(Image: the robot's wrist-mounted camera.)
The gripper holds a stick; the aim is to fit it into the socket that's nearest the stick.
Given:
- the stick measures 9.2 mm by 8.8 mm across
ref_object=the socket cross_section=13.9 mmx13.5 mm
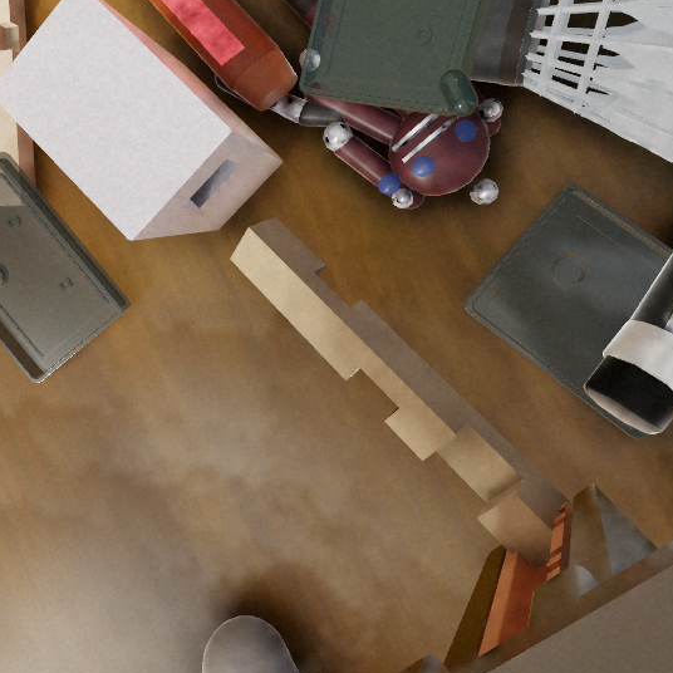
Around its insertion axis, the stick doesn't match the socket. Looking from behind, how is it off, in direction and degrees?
Counter-clockwise by 29°
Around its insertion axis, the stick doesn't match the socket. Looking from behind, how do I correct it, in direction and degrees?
Clockwise by 29°
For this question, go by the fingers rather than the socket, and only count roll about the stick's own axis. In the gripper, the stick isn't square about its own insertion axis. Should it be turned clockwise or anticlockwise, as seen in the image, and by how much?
clockwise, 18°
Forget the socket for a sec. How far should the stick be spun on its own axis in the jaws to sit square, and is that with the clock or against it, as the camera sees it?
18 degrees with the clock
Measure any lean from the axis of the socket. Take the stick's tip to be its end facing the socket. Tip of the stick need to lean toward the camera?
Yes
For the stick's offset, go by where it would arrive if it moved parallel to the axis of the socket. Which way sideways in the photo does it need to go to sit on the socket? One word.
right
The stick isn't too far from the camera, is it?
No, it isn't.
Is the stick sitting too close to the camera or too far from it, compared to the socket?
Too close
